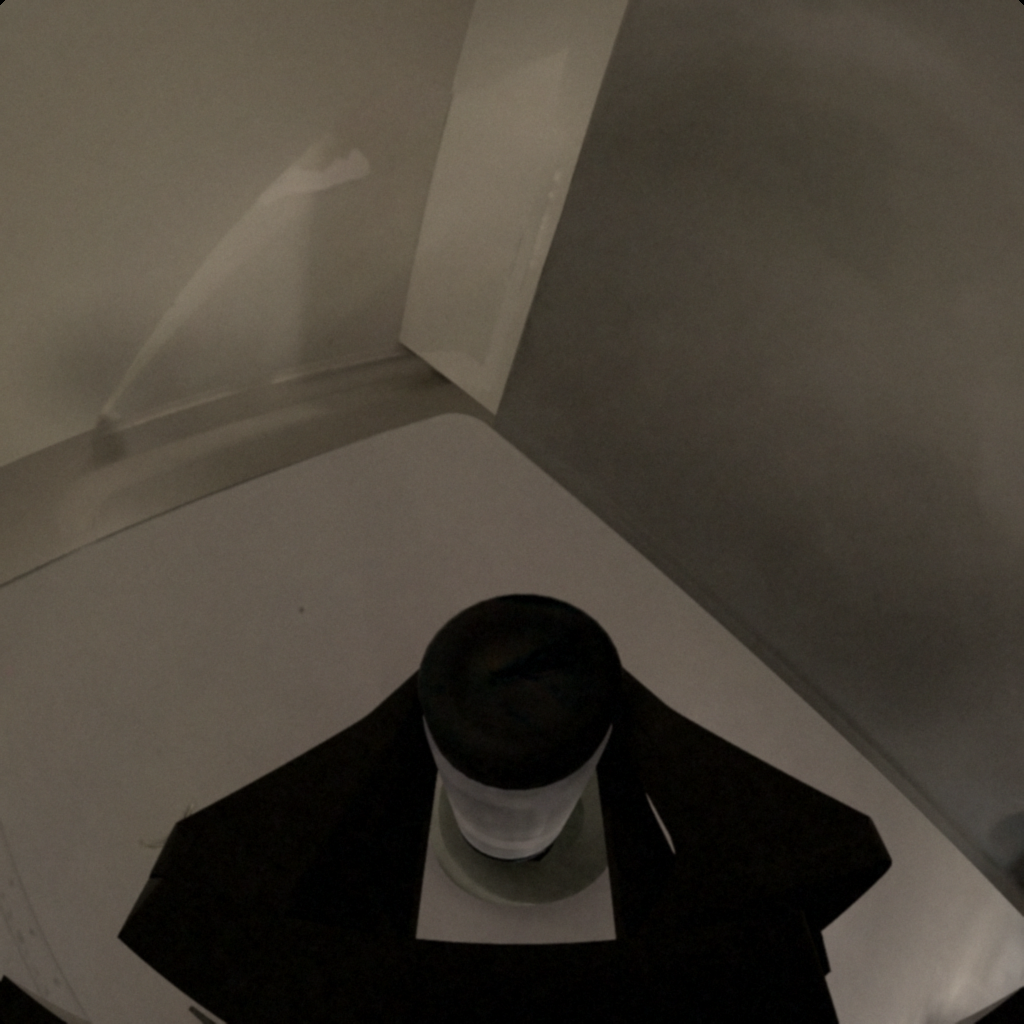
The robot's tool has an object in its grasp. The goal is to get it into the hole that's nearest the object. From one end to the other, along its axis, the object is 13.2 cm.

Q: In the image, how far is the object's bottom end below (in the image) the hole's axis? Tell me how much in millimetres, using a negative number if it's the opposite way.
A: 3

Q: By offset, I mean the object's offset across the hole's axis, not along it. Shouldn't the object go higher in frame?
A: Yes

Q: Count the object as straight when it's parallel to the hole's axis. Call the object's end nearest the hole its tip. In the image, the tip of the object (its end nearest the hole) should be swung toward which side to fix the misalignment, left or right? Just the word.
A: left

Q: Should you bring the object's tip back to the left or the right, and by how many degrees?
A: The left, 15°

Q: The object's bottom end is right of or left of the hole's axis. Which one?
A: left

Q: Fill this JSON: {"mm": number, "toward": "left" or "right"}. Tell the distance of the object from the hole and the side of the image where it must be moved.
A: {"mm": 13, "toward": "right"}

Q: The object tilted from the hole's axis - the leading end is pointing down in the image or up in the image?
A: up

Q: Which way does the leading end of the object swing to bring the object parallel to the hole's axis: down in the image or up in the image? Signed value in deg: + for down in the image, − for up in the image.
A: 2
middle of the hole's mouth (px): (534,813)
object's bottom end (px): (510,812)
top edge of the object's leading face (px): (510,762)
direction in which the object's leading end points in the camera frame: [0.02, 0.71, 0.71]
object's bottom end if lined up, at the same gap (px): (542,807)
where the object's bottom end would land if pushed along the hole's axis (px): (504,817)
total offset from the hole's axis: 14 mm
